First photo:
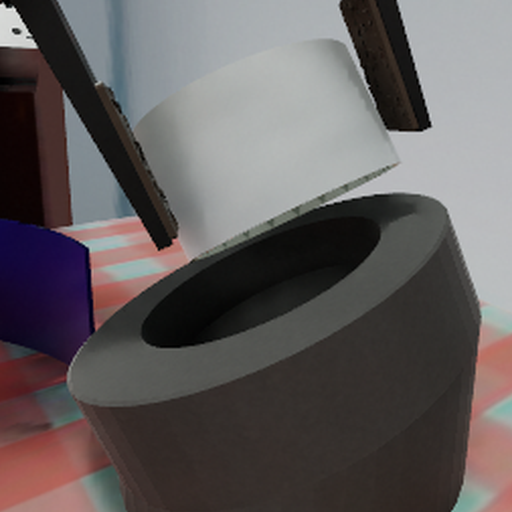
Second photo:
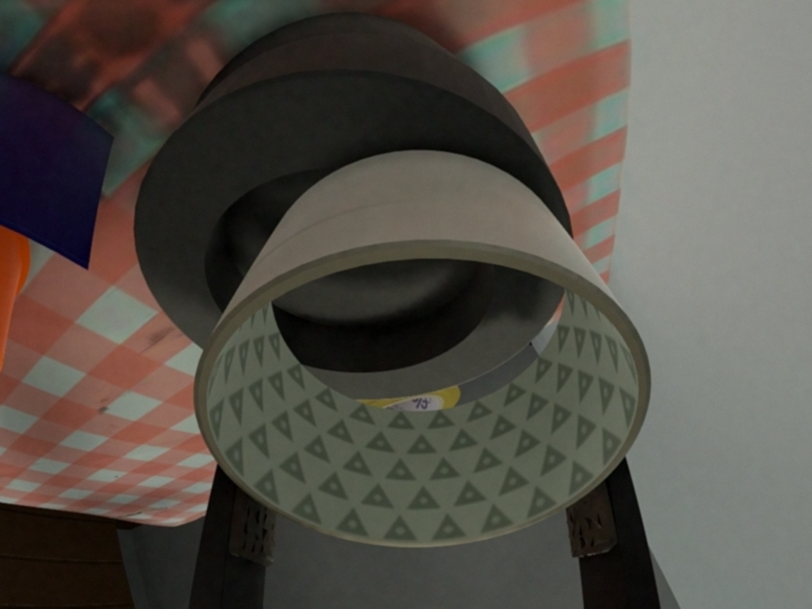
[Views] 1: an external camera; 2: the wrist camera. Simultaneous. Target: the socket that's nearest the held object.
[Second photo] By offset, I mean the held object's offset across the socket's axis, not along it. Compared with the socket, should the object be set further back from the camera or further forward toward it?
Further back
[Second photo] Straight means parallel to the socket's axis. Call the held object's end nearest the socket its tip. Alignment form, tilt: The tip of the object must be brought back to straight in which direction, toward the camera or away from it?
The tip must be brought back 15.4° toward the camera.
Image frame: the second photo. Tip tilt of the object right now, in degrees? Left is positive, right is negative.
-1.6°
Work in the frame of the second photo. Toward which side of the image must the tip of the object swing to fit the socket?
Left
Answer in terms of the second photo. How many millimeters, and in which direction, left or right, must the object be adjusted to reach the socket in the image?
19.3 mm, left
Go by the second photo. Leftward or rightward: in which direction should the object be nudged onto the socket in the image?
Leftward
